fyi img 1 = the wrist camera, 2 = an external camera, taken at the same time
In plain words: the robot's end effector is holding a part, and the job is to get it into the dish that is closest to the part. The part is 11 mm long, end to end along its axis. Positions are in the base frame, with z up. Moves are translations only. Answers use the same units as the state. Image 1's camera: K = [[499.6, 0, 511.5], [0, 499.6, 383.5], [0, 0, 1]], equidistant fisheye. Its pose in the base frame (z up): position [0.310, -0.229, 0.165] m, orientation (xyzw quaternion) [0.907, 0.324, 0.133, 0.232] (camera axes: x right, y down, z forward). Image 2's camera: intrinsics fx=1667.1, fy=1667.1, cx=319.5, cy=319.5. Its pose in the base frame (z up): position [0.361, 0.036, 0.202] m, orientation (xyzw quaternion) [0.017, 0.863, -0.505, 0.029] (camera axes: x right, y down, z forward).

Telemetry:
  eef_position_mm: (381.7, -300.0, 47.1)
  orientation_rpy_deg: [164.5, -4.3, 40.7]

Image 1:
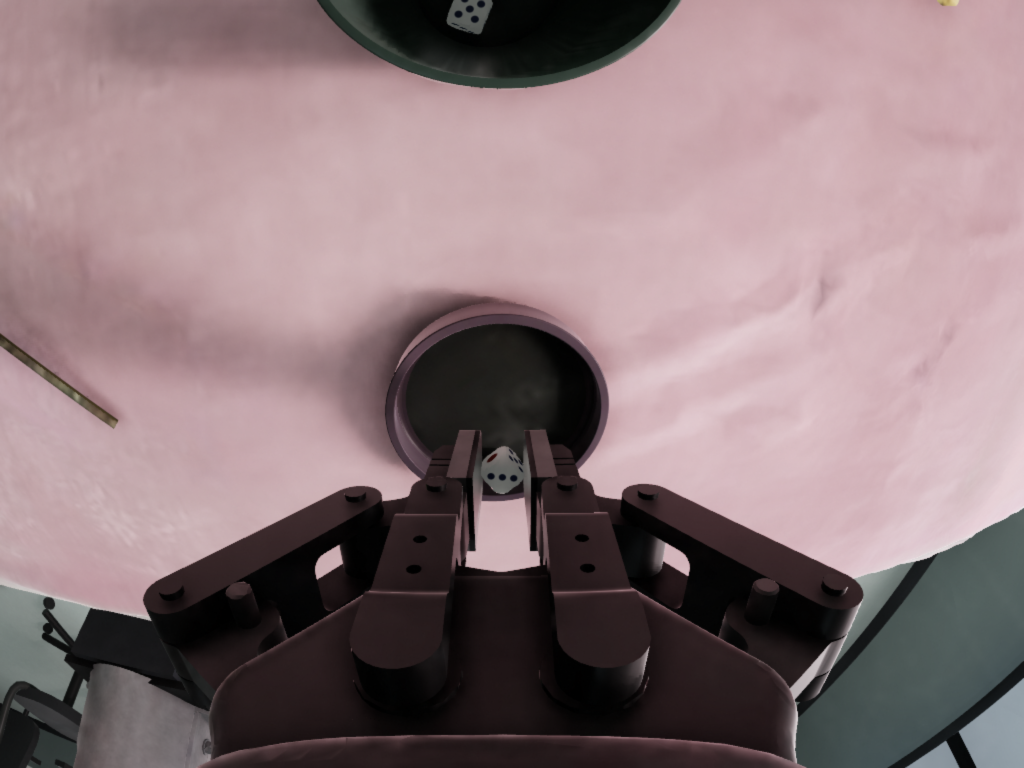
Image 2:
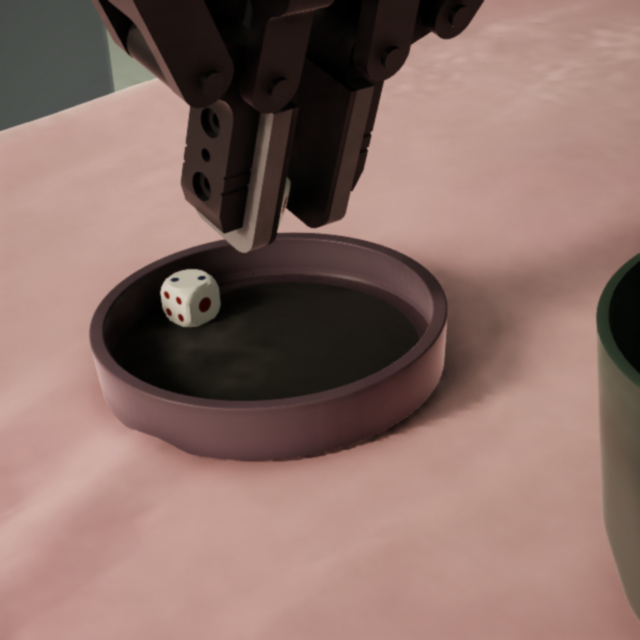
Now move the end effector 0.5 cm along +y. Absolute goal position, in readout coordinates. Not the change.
(381.7, -295.0, 47.1)

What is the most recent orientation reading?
[164.5, -4.3, 40.7]
